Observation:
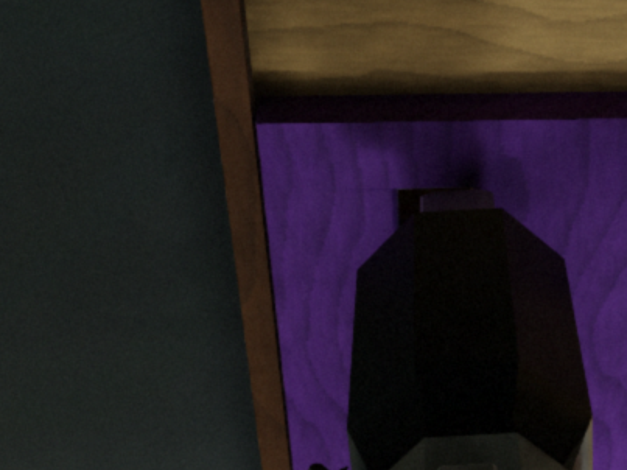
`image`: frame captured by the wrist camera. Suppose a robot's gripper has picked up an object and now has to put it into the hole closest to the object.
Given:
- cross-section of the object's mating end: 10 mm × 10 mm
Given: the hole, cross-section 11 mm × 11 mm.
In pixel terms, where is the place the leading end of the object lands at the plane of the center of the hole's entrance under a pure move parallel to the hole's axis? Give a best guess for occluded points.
(456, 197)
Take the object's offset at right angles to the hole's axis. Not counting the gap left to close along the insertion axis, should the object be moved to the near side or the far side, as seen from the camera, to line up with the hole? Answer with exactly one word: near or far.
far
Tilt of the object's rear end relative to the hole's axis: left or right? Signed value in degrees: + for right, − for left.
-1
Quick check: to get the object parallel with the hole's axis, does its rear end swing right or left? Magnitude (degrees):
Right, 1°
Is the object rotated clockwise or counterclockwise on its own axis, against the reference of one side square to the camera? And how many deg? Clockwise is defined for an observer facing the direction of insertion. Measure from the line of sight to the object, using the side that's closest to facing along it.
0°
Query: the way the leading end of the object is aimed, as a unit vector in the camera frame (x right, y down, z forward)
[-0.05, -0.55, 0.83]
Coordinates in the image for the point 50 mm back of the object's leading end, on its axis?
(469, 419)
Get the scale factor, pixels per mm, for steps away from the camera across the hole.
5.3
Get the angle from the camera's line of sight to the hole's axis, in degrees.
40°
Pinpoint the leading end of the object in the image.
(457, 212)
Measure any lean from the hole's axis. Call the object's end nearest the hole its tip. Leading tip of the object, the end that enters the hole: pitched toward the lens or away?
Away
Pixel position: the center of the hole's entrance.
(436, 222)
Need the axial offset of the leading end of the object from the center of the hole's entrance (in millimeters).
3.3 mm
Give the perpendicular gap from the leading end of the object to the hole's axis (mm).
5.4 mm
